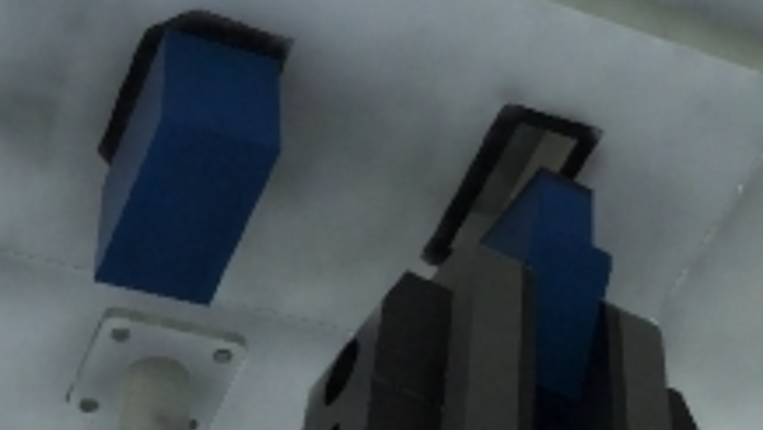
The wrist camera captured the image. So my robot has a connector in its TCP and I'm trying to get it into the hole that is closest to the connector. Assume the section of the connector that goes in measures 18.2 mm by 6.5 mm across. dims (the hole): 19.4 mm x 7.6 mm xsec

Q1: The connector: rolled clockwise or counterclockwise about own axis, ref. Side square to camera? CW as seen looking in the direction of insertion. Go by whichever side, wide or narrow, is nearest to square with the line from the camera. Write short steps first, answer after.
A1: Across its leading end, its midline runs from [496, 219] to [548, 243]
Square to the camera, that would run from [492, 230] to [552, 233]
So it's rolled about 29° clockwise
So: clockwise
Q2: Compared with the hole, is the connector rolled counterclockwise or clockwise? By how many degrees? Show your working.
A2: Across its leading end, its midline runs from [496, 219] to [548, 243]
Matched to the hole, that would run from [495, 221] to [549, 241]
So it's rolled about 6° clockwise
So: 6 deg clockwise
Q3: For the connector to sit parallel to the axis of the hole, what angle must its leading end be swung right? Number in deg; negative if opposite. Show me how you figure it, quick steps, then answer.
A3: Leading end at [522, 231]
10 mm back along its center line: [519, 297]
If it were straight, that would be at [536, 294]
The difference has a component of 17.2 px left
At about 9.76 px/mm, that's 17.2 / 9.76 = 1.8 mm
Its tail end leans asin(1.8 / 10) = 10° that way, so its leading end points right
So: -10
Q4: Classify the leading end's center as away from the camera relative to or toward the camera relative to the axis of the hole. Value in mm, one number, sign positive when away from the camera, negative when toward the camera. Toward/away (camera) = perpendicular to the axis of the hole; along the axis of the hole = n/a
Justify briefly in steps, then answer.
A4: Leading end at [522, 231], hole at [512, 196]
Gap along the axis ≈ 7.8 mm
Pushed straight in, it lands at [512, 186]
Its miss has a component of 10.3 px toward the camera
Scale that way ≈ 6.87 px/mm
Offset = 10.3 / 6.87 = 1.5 mm
So: -1.5
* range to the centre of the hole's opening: 18.4 cm
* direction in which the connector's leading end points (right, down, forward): [-0.02, -0.62, 0.78]
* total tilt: 10 deg
